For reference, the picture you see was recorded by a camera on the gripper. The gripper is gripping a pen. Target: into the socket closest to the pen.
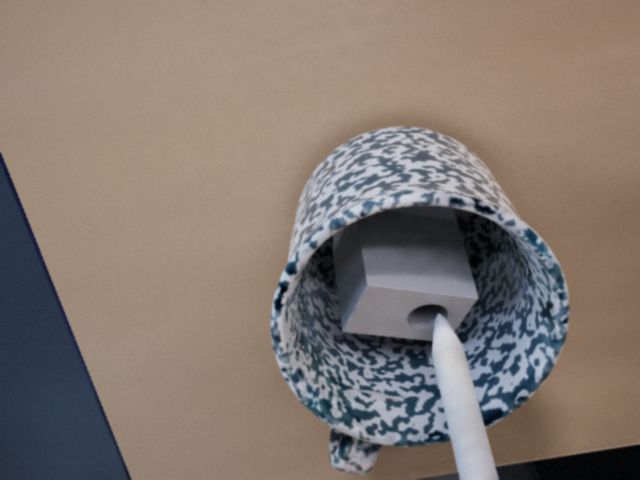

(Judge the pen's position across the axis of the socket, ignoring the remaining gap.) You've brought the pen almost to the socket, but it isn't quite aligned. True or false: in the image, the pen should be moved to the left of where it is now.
True
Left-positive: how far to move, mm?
3.9 mm
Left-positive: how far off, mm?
-3.9 mm
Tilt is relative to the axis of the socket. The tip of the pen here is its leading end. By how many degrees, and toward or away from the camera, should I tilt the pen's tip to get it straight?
6 degrees, toward the camera.
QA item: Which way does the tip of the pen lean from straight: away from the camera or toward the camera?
The tip leans 6° away from the camera.
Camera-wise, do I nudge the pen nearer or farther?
farther
